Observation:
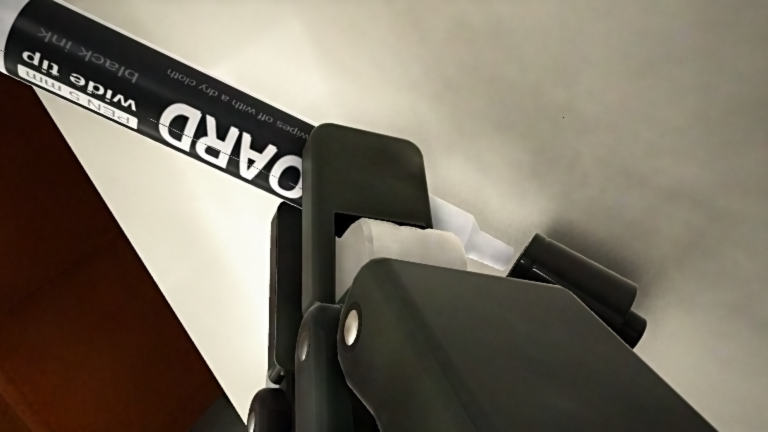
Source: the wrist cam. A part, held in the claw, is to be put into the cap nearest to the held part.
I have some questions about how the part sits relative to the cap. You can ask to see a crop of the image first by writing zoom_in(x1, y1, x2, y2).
zoom_in(450, 210, 560, 320)
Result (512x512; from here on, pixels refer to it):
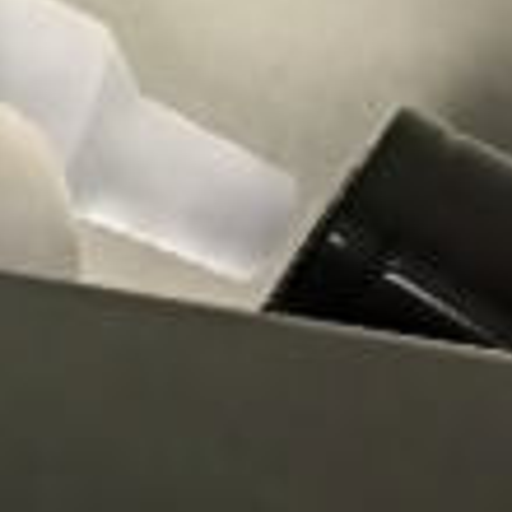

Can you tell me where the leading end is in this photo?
(285, 237)

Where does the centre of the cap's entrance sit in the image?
(307, 242)

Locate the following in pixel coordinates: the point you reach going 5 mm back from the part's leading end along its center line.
(188, 192)

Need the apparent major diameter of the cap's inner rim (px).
242 px

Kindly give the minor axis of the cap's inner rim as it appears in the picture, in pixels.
6 px

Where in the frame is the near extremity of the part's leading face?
(304, 246)

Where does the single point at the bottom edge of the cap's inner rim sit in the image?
(241, 345)

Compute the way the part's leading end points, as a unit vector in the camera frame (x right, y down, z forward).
[0.90, 0.42, 0.15]

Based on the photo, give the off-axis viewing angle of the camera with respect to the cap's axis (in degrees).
89 degrees

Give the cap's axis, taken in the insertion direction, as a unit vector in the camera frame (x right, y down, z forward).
[0.82, 0.53, -0.18]

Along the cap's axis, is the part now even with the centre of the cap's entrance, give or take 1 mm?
Yes

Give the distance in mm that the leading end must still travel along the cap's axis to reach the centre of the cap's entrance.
1.0 mm

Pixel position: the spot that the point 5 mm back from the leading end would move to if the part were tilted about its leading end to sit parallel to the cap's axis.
(190, 177)

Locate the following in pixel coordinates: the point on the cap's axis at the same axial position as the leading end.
(289, 231)

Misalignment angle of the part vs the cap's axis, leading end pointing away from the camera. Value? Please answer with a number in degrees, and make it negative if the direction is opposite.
20

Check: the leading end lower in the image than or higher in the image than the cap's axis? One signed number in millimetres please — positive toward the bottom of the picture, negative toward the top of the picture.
0.3

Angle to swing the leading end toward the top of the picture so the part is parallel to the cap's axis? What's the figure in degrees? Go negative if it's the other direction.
-7

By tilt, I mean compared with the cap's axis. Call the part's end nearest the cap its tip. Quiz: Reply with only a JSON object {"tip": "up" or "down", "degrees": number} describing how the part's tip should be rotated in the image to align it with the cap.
{"tip": "down", "degrees": 7}
